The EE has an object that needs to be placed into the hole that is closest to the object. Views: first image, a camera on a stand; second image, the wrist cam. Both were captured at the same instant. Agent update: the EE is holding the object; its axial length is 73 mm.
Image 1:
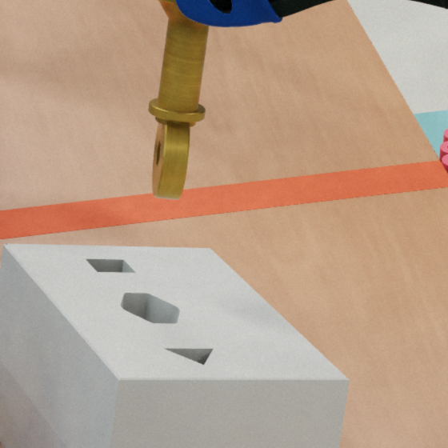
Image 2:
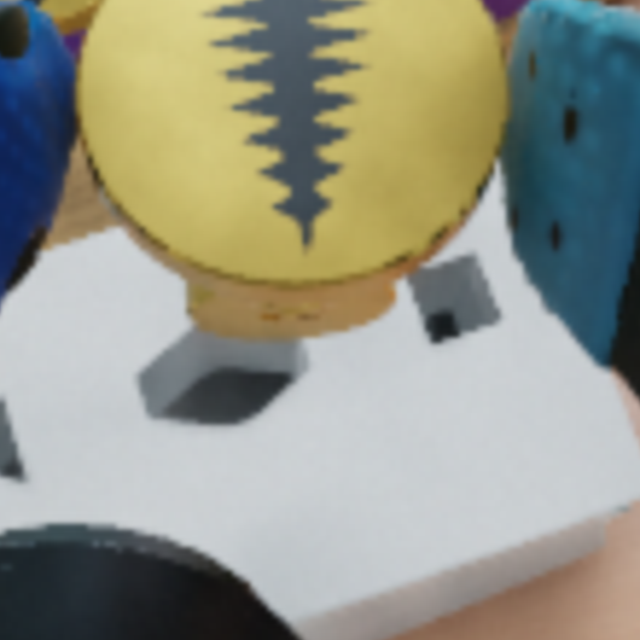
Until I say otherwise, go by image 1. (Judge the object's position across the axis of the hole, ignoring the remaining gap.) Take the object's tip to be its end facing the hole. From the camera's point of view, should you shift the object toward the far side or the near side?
The near side
